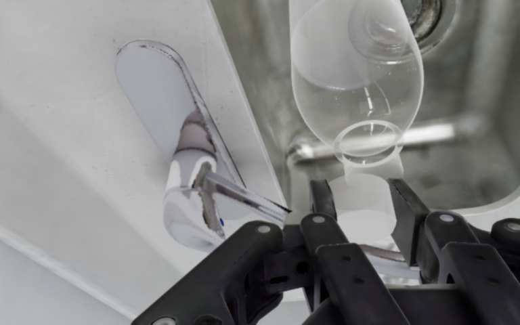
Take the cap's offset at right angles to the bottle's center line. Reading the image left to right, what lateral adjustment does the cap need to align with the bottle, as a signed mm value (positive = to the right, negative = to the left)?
+10 mm
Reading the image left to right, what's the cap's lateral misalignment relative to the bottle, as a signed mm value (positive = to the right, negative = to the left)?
-10 mm
